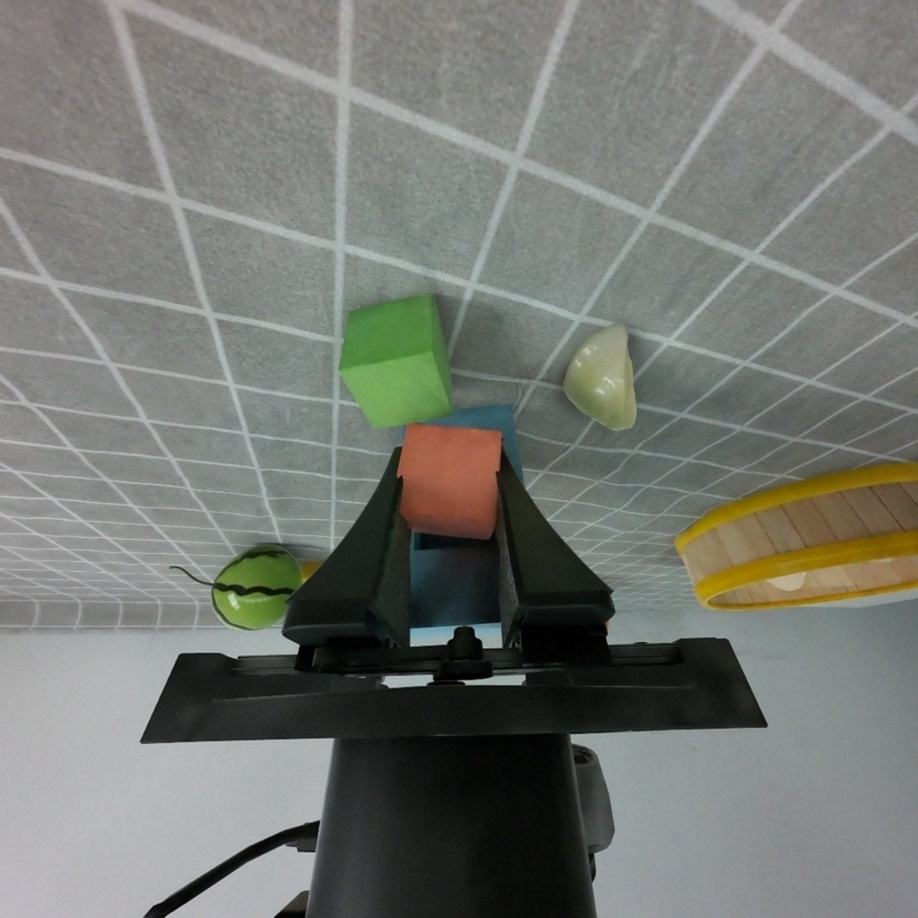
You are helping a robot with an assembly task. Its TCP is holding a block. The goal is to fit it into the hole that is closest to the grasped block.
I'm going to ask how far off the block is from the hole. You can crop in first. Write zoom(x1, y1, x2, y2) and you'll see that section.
zoom(360, 410, 540, 590)
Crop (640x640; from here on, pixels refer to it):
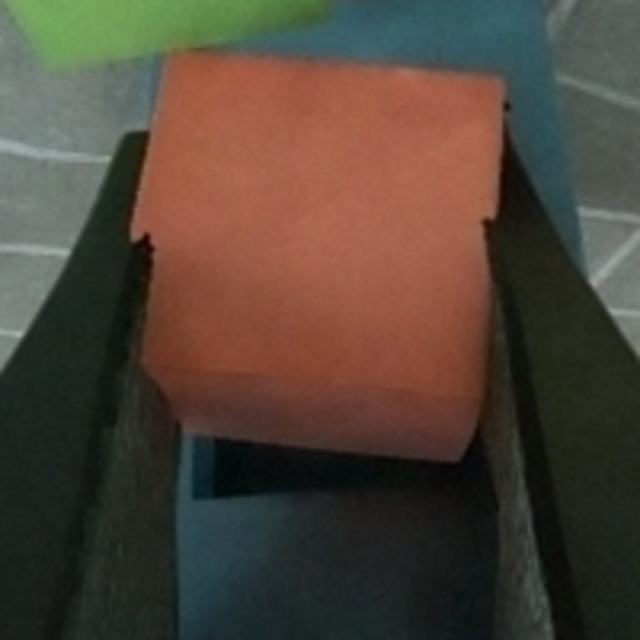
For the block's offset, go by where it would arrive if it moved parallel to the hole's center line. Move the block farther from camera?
No
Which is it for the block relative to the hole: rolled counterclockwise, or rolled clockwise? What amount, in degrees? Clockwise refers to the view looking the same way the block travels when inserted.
Clockwise, 9 degrees
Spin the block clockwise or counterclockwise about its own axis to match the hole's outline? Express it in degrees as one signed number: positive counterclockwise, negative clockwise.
9
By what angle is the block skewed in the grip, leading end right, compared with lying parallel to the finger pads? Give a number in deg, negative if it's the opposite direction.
0
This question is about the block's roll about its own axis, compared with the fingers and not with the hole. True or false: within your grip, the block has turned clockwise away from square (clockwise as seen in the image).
True
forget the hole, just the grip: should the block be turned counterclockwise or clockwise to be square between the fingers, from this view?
counterclockwise
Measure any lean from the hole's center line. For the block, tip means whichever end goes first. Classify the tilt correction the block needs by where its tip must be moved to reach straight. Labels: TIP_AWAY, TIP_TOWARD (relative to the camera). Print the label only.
TIP_TOWARD
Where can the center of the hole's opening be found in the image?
(338, 351)
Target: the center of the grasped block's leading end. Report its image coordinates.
(329, 312)
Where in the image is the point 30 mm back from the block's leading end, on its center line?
(316, 227)
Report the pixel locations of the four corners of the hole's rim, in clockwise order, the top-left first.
(199, 245), (472, 214), (501, 475), (190, 504)
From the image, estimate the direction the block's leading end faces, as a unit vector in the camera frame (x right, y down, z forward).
[0.02, 0.39, 0.92]
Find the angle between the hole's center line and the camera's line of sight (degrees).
27 degrees
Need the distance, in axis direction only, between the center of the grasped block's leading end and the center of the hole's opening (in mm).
6 mm
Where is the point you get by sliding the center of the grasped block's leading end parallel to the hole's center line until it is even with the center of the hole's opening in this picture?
(337, 333)
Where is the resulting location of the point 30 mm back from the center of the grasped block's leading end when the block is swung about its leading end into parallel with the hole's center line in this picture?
(278, 182)
